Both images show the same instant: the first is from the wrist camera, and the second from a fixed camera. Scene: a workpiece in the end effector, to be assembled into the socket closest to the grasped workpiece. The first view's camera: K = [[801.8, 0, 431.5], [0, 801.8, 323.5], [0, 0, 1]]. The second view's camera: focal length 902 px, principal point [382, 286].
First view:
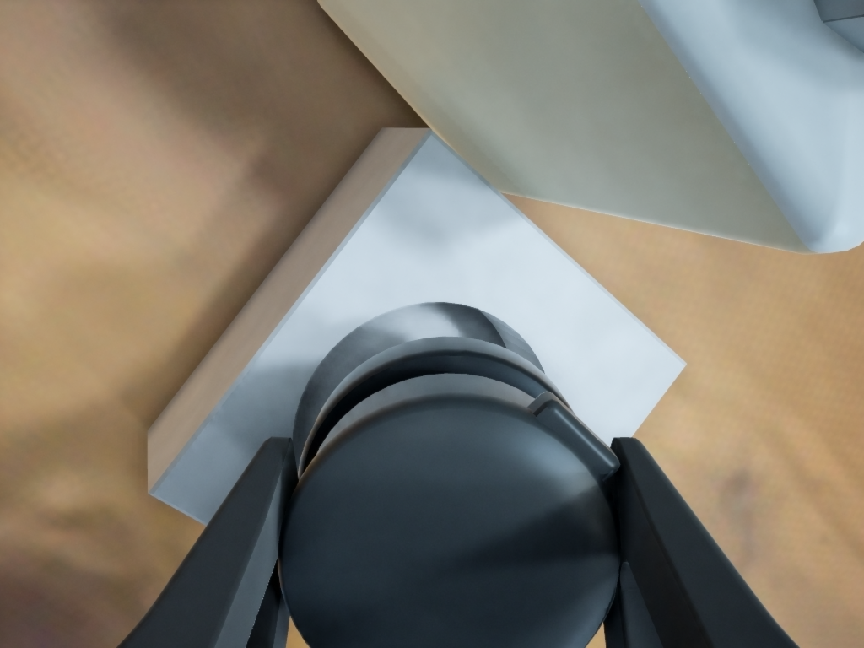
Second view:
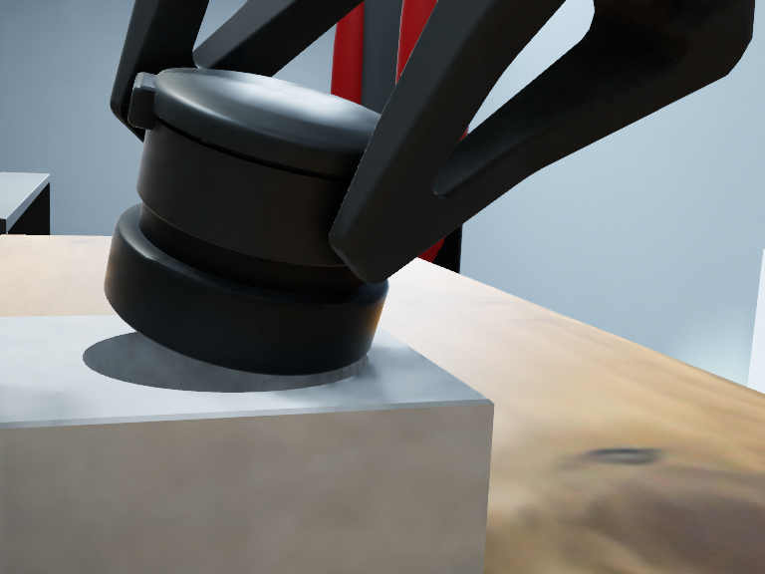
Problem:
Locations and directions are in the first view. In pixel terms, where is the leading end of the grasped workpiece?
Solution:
[445, 466]

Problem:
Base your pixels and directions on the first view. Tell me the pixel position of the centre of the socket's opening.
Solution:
[429, 432]

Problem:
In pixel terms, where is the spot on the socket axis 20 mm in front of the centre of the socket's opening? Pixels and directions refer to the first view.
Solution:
[473, 480]

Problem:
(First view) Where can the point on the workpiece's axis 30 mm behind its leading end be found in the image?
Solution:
[460, 553]

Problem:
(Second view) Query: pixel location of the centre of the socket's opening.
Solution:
[228, 353]

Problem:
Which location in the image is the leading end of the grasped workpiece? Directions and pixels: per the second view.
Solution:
[241, 311]

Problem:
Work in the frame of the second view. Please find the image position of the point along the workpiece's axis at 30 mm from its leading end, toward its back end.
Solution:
[281, 136]

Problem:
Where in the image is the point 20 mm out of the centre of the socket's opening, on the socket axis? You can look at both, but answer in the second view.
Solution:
[231, 230]

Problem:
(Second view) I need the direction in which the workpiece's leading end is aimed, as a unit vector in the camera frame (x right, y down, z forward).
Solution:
[-0.26, 0.91, 0.34]

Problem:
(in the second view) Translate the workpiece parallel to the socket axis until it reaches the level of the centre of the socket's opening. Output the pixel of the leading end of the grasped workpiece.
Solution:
[240, 349]

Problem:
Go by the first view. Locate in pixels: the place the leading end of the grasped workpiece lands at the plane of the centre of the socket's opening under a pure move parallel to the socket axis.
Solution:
[432, 451]

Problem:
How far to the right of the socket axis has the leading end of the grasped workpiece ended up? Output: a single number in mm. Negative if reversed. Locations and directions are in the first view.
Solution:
0.6

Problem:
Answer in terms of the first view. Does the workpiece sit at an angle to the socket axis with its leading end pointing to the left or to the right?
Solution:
right

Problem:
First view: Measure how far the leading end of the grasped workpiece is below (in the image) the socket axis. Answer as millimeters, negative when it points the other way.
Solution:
3.5

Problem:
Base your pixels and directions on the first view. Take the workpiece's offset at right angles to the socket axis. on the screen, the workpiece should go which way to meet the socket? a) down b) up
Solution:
b

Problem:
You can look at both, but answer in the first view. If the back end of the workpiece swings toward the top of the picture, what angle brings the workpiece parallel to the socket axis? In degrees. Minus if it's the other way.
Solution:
-3

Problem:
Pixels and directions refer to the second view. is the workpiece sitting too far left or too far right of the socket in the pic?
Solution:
too far right

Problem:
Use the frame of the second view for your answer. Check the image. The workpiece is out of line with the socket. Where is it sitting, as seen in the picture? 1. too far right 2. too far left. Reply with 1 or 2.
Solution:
1
